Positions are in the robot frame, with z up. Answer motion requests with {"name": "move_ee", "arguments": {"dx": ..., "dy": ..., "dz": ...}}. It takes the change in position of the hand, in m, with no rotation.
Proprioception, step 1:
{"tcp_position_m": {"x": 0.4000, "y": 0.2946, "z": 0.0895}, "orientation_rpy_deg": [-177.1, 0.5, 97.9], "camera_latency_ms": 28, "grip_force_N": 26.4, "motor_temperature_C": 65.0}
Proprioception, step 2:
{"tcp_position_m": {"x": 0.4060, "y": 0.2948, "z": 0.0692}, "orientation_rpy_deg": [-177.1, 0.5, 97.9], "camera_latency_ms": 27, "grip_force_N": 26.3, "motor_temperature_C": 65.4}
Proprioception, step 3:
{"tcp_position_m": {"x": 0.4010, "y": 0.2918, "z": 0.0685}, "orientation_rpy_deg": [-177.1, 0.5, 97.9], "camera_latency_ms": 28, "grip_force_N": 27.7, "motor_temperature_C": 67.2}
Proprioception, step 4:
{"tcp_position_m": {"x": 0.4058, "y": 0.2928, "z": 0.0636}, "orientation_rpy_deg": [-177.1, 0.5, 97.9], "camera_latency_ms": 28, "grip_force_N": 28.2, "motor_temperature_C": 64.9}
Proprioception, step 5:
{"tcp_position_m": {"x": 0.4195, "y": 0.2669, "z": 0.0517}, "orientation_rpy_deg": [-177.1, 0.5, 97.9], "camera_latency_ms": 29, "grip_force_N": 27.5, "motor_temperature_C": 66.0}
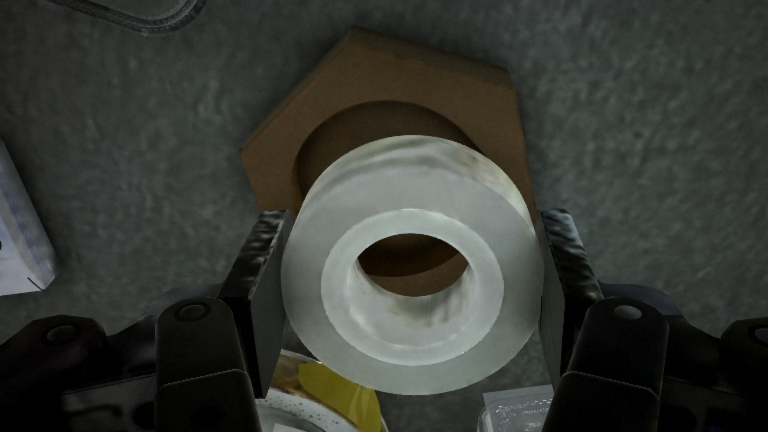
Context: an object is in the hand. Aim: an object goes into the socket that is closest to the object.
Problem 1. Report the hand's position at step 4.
{"x": 0.4058, "y": 0.2928, "z": 0.0636}
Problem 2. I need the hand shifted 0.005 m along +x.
{"name": "move_ee", "arguments": {"dx": 0.0050, "dy": 0.0000, "dz": 0.0000}}
